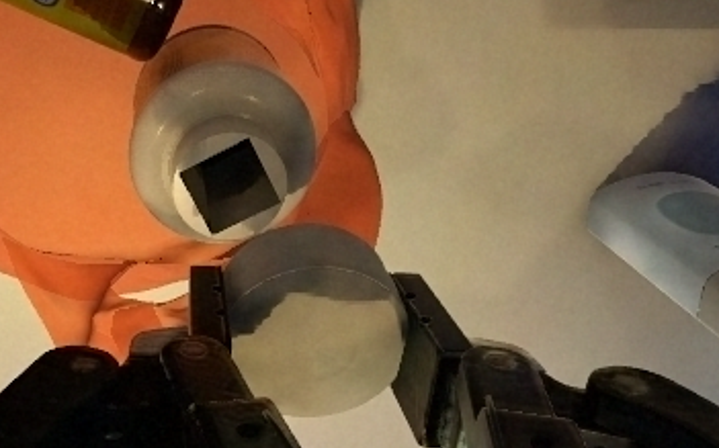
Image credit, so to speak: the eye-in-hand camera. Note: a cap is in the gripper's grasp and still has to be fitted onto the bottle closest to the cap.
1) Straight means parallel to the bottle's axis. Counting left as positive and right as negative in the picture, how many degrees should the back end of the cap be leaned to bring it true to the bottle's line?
-4°
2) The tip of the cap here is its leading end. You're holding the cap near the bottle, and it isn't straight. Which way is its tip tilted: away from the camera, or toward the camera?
toward
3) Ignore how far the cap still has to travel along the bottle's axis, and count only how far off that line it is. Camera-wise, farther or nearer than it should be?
Farther
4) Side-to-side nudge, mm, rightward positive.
-8.9 mm
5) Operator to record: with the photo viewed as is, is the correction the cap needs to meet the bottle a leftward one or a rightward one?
Leftward
